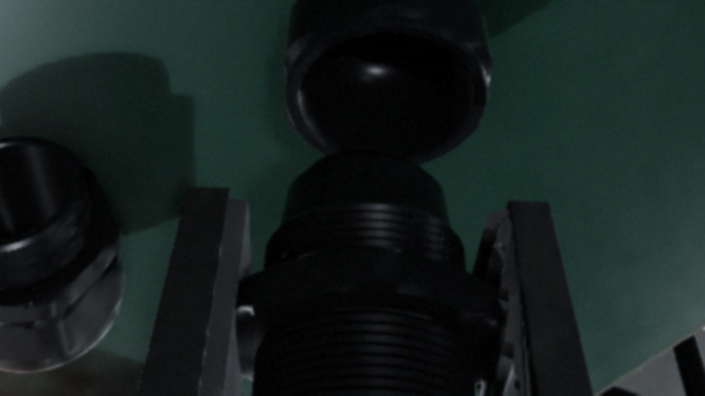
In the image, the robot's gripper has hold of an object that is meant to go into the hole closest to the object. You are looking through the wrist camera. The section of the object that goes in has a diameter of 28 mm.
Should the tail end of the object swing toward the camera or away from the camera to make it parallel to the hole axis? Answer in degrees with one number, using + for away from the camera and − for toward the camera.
-6.7
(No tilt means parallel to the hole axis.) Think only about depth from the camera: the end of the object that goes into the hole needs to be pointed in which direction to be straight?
Away from the camera
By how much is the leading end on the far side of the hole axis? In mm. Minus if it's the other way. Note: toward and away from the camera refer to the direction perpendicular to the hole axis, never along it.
1
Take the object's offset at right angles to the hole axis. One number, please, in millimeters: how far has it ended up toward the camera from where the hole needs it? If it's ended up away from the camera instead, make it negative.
-1 mm
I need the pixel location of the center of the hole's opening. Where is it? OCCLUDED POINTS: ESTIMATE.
x=386, y=102
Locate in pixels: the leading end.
x=365, y=180
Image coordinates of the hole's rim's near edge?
x=386, y=34
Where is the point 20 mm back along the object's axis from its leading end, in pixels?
x=364, y=285
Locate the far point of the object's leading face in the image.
x=367, y=215
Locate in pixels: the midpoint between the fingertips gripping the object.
x=364, y=254
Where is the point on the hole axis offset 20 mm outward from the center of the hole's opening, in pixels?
x=389, y=183
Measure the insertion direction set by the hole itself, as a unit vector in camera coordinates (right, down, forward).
[-0.01, -0.67, 0.74]
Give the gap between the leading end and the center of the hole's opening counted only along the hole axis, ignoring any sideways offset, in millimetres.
18 mm
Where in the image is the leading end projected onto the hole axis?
x=389, y=174
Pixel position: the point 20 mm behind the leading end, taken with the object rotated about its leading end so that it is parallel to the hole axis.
x=366, y=277
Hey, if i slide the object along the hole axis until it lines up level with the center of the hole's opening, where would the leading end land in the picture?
x=365, y=108
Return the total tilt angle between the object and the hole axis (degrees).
6.8°
